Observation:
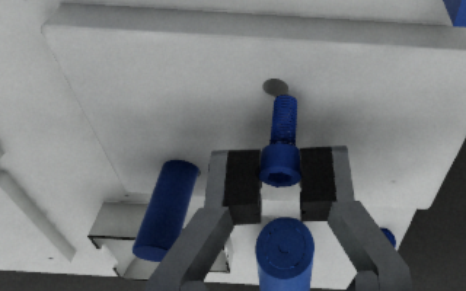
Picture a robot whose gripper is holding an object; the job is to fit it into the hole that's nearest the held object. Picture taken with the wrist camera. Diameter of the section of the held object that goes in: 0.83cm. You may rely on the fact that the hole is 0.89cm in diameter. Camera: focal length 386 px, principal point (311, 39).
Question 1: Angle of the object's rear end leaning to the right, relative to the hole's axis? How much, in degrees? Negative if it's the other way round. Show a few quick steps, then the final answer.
Leading end at (285, 101)
20 mm back along its center line: (281, 152)
If it were straight, that would be at (280, 149)
The difference has a component of 2.0 px to the right
At about 3.18 px/mm, that's 2.0 / 3.18 = 0.6 mm
Its rear end leans asin(0.6 / 20) = 2° that way, so its leading end points to the left
Answer: +2
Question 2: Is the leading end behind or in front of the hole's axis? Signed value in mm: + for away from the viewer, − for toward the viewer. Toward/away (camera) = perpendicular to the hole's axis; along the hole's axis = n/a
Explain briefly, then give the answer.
Leading end at (285, 101), hole at (275, 87)
Gap along the axis ≈ 3.5 mm
Pushed straight in, it lands at (286, 93)
Its miss has a component of 4.5 px away from the viewer
Scale that way ≈ 1.88 px/mm
Offset = 4.5 / 1.88 = 2.4 mm
Answer: +2.4
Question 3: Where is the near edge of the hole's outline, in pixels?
(276, 79)
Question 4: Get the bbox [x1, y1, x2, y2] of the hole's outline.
[262, 78, 287, 96]
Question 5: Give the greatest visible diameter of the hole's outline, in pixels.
25
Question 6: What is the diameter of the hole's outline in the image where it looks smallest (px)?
17
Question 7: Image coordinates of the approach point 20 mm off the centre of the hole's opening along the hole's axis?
(268, 134)
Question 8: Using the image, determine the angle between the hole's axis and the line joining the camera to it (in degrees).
48
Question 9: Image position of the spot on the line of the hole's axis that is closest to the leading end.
(274, 95)
